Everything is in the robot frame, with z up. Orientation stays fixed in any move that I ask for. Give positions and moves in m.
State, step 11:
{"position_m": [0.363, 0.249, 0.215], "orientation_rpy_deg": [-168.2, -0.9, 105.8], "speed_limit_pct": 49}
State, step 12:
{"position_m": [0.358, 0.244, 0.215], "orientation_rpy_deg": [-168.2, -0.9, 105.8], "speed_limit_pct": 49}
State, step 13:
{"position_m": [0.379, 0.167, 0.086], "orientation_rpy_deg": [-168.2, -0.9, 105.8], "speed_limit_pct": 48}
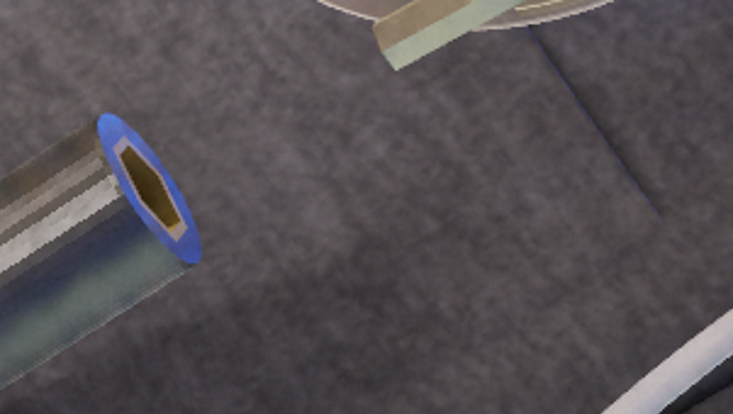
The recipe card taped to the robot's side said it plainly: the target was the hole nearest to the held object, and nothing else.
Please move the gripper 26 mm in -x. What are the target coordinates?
[0.353, 0.167, 0.086]
